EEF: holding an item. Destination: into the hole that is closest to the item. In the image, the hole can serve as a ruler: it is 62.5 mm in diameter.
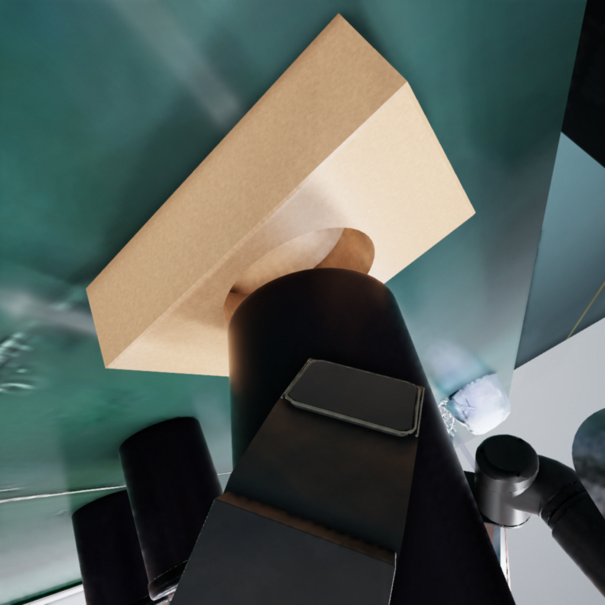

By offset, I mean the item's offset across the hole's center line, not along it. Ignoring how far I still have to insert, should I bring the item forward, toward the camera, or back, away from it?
I should bring it back.
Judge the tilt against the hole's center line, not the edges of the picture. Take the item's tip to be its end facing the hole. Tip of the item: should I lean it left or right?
Left.
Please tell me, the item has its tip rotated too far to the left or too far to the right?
Too far to the right.
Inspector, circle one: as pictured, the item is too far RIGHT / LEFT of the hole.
Left
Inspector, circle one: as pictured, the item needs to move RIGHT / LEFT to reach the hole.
Right
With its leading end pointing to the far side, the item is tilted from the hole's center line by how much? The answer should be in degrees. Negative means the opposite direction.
14
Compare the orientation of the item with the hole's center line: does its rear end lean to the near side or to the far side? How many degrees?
near side, 14°
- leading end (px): [313, 328]
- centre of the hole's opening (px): [302, 288]
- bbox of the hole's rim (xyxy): [223, 227, 374, 336]
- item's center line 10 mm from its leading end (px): [318, 351]
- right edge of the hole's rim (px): [374, 248]
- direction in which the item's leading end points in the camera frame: [-0.15, -0.75, 0.65]
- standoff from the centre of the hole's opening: 17 mm
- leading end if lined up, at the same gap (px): [322, 324]
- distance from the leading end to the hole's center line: 4 mm
